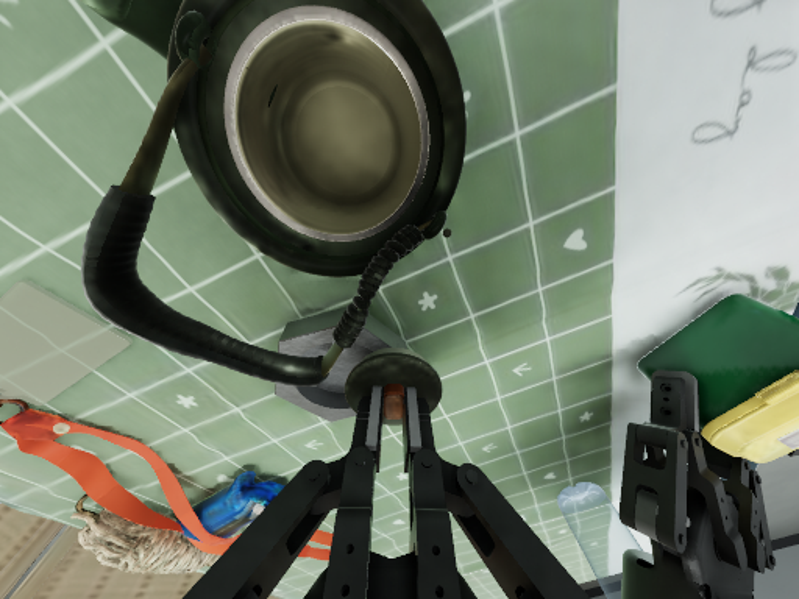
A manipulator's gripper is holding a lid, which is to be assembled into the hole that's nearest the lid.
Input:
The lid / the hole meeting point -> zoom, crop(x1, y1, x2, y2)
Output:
crop(190, 220, 530, 560)
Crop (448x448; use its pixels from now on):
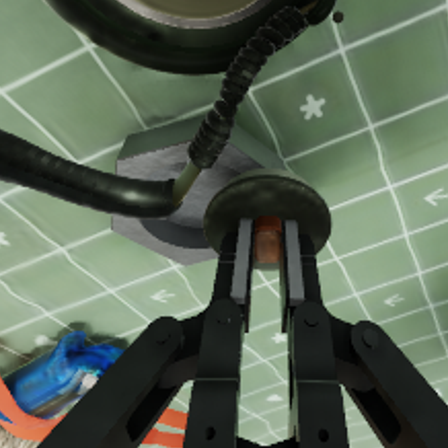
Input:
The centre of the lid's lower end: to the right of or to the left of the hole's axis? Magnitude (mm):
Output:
34 mm right
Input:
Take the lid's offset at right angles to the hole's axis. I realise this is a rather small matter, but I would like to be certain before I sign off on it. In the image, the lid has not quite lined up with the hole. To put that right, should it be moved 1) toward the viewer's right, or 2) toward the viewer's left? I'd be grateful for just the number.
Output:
2
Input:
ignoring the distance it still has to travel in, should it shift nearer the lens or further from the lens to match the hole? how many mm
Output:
further from the lens, 4 mm
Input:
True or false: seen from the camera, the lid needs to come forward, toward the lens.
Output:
False
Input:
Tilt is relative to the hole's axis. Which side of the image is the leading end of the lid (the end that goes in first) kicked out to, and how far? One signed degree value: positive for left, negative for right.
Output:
-5°
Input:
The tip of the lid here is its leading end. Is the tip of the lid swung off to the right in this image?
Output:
Yes.
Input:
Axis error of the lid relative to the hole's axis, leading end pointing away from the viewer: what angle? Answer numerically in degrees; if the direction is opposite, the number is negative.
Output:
+1
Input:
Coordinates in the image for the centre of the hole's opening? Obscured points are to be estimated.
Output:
[198, 208]
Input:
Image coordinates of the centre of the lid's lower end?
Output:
[267, 206]
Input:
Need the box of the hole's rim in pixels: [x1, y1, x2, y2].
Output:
[134, 161, 259, 248]
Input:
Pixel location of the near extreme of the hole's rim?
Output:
[195, 160]
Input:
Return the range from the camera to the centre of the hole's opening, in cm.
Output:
18.2 cm
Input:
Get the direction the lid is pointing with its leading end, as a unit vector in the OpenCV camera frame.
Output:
[-0.01, -0.48, 0.88]
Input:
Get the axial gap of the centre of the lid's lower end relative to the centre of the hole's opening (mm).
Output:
4
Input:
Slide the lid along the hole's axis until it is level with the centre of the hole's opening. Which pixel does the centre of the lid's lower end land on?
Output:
[267, 200]
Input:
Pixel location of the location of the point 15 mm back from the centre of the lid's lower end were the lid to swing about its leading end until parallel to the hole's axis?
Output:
[270, 231]
